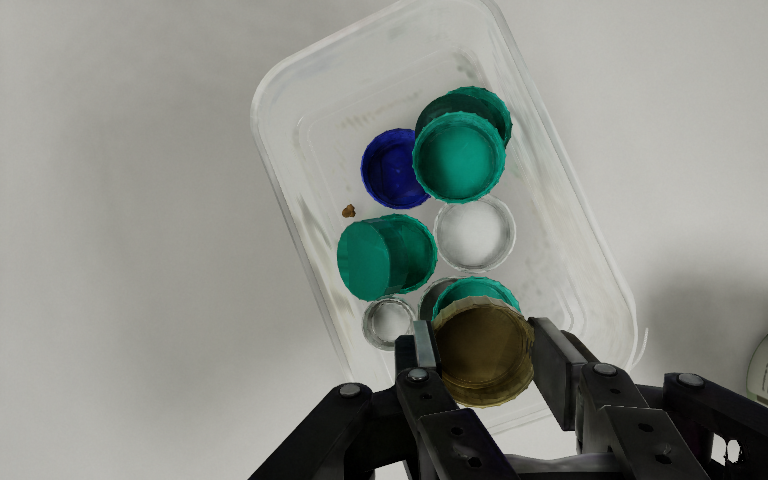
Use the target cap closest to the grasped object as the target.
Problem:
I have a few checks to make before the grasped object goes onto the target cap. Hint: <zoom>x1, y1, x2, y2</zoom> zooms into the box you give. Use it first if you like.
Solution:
<zoom>360, 250, 560, 450</zoom>
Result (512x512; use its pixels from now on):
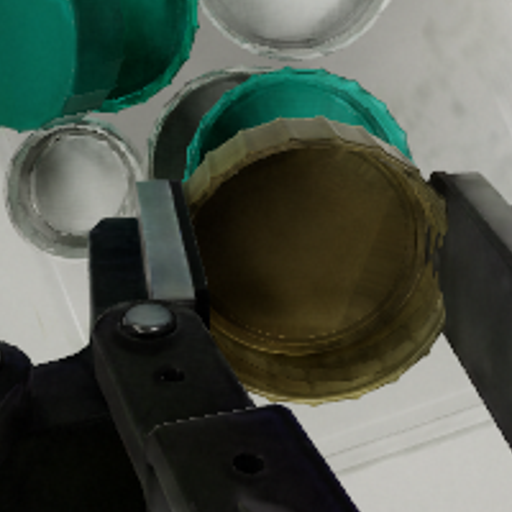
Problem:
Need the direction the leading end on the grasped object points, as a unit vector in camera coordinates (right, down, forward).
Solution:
[0.02, -0.21, 0.98]
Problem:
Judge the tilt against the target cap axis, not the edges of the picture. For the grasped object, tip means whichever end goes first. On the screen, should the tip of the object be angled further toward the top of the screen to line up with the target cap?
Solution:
No
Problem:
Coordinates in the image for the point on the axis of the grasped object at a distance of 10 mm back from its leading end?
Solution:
(313, 271)
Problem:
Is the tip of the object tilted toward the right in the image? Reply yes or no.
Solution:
no
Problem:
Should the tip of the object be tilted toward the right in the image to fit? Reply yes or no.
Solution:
yes
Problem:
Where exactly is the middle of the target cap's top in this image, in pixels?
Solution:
(299, 183)
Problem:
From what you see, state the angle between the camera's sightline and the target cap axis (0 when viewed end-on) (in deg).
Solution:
10 deg
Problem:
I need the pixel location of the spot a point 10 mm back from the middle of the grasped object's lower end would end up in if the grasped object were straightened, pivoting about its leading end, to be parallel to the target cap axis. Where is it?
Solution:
(304, 254)
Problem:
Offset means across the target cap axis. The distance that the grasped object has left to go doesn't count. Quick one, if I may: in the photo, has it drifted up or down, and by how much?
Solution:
Down, 3 mm
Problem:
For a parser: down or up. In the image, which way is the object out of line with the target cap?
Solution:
down
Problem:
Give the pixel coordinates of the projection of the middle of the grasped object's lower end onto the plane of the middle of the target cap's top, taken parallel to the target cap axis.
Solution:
(286, 202)
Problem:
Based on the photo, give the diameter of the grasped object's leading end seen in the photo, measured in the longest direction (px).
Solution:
269 px
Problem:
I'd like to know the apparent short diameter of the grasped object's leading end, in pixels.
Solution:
244 px
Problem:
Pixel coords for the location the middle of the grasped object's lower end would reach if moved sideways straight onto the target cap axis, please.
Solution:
(316, 217)
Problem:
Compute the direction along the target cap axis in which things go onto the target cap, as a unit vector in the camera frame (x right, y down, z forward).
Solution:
[0.14, 0.03, 0.99]
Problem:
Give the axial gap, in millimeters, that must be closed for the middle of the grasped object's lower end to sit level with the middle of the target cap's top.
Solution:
Can't tell exactly when looking along the axis: about 16 to 37 mm. A look from the side would settle it.
